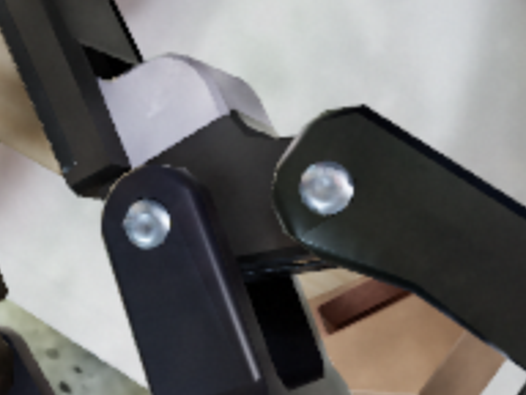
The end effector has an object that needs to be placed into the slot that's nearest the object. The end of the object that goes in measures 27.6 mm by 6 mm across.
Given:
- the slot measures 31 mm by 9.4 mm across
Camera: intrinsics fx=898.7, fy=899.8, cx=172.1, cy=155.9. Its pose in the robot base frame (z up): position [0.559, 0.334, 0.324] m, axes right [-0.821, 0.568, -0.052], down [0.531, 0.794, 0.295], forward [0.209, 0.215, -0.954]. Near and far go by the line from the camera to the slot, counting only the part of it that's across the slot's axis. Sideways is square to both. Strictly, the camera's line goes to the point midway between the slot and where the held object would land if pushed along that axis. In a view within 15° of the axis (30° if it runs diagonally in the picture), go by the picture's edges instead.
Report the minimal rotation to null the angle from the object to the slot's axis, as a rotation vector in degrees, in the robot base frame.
[13, -2, -4]
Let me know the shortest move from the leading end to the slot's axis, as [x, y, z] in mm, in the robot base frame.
[-4.5, 2.0, 3.5]
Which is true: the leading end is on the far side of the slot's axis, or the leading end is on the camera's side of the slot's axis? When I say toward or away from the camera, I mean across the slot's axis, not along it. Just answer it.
far side
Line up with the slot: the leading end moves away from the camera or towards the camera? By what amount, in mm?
4.8 mm towards
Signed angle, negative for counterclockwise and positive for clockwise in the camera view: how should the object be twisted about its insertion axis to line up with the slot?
-5°
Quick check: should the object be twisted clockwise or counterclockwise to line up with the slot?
counterclockwise
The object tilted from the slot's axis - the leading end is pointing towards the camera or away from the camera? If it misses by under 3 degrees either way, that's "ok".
away
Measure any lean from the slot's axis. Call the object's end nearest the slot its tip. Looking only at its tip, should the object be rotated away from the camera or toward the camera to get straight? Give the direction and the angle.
Toward the camera, 12°
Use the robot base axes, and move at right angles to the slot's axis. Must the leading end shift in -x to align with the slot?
yes
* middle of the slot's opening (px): x=374, y=295
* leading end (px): x=339, y=275
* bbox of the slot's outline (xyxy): [316, 253, 435, 336]
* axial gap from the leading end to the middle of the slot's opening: 9.4 mm
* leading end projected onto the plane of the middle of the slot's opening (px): x=353, y=292
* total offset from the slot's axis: 6.0 mm
